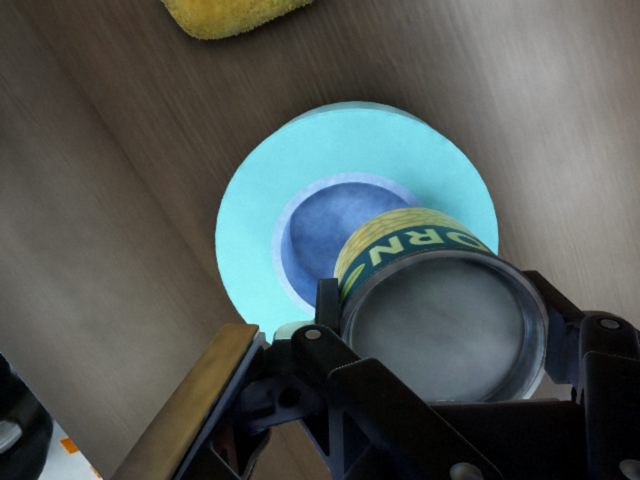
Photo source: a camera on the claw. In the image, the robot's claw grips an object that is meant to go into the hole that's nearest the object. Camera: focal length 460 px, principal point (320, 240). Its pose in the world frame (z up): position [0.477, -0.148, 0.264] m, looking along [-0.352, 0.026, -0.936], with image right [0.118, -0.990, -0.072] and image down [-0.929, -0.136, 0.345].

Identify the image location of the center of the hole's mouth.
(353, 254)

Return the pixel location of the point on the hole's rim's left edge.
(281, 263)

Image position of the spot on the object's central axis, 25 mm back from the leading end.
(421, 307)

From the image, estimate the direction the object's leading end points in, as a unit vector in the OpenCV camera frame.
[0.01, -0.30, 0.95]

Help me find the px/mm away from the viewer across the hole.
2.0

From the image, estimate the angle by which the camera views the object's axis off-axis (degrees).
25

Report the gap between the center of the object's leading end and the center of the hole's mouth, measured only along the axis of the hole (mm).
19.7

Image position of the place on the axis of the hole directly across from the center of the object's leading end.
(353, 271)

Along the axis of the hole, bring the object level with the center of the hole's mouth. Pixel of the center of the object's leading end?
(404, 262)

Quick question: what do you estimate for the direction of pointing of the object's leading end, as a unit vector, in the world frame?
[-0.06, 0.06, -1.00]

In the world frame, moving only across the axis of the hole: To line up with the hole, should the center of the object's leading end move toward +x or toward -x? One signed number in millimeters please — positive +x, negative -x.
0.5

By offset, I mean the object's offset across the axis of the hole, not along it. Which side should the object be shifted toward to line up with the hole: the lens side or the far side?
the lens side

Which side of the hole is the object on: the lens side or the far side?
the far side

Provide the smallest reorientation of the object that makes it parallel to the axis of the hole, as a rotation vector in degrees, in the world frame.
[-3, -3, 0]

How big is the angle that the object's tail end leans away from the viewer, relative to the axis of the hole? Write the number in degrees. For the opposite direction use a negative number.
-2

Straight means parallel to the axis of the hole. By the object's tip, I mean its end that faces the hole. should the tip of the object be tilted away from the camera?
no

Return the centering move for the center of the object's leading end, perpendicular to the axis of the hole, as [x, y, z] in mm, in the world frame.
[0.5, 23.7, 0.0]

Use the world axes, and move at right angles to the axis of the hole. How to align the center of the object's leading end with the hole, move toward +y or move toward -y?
+y
